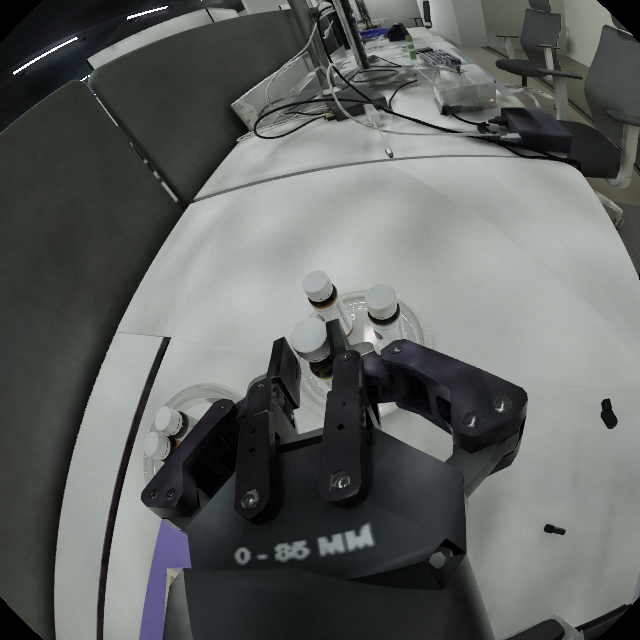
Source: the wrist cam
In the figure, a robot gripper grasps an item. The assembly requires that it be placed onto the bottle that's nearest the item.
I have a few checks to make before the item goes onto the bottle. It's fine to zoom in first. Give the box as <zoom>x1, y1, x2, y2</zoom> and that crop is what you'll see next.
<zoom>280, 320, 380, 420</zoom>
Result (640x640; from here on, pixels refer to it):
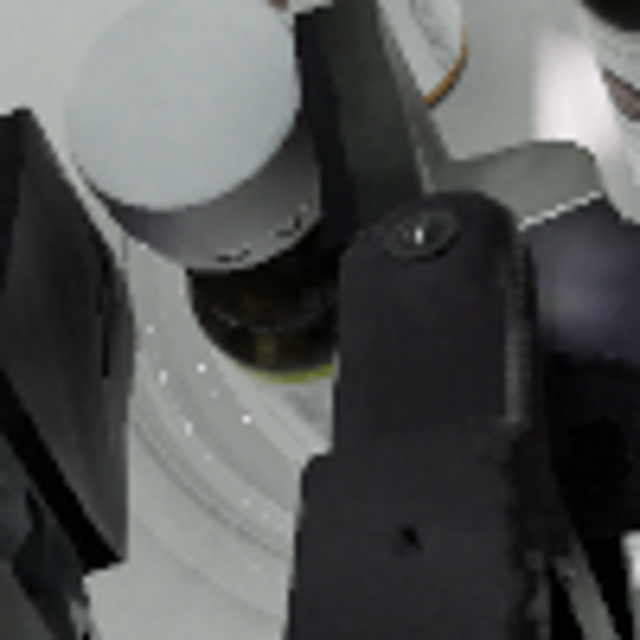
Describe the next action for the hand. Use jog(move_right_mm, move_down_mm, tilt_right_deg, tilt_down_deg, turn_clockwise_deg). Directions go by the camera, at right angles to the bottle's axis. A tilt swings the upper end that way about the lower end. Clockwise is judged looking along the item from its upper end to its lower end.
jog(-6.8, -7.2, -2, 0, 0)
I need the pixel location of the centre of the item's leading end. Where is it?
(230, 164)
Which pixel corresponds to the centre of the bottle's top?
(261, 231)
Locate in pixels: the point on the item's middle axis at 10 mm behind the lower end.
(193, 112)
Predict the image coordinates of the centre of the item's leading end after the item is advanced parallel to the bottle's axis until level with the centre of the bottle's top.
(325, 286)
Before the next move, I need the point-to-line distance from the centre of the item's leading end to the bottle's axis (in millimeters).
9.9 mm
